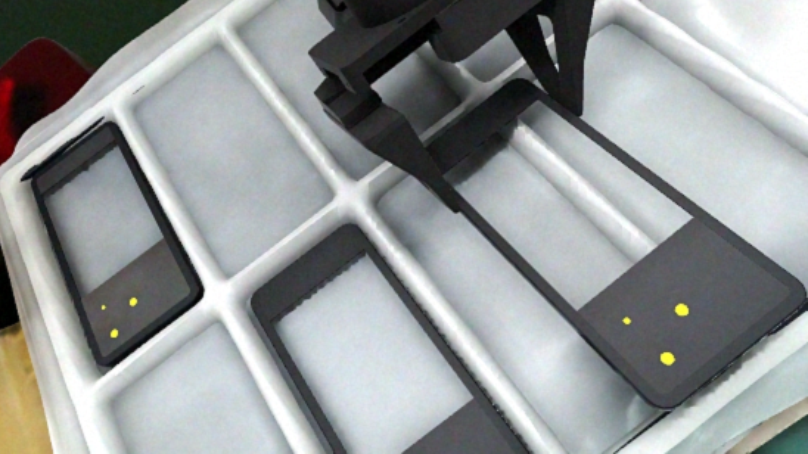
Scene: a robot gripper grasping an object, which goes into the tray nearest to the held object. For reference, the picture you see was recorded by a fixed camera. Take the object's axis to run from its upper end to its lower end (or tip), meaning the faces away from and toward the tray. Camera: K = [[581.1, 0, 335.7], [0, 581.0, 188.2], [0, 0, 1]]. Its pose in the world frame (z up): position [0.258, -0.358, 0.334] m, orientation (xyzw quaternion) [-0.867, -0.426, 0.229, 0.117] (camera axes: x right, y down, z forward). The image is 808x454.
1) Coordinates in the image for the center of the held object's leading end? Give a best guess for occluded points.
(578, 220)
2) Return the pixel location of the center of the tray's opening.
(524, 261)
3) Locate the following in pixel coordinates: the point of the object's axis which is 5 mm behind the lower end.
(578, 215)
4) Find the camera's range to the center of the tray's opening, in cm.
30.1 cm
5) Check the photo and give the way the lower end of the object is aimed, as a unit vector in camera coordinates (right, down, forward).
[0.35, 0.47, 0.81]
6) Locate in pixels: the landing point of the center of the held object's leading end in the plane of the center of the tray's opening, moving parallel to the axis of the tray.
(576, 229)
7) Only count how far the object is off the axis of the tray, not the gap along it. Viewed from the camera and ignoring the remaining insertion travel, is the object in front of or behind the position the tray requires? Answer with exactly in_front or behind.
behind
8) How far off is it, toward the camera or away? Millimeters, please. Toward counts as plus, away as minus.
-19.1 mm
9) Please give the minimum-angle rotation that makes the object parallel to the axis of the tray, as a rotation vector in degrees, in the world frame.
[0, 6, 0]
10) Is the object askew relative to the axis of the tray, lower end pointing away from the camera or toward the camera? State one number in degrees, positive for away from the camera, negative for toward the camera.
-4
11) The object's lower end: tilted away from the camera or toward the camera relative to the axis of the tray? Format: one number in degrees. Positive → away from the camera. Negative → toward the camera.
-4
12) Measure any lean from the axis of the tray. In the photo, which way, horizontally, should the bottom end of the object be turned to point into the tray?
Left
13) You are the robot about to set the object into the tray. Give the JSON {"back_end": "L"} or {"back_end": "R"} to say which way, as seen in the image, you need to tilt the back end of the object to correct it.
{"back_end": "R"}
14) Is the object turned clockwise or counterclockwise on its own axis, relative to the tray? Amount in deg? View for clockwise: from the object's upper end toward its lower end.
Counterclockwise, 1 degree
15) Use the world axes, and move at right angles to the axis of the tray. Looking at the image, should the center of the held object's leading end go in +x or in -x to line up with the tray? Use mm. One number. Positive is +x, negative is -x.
-3.2
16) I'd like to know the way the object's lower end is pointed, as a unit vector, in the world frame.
[0.10, 0.00, -0.99]
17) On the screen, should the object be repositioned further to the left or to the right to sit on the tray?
It should be repositioned further to the left.
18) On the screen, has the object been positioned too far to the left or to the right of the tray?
It has been positioned too far to the right.
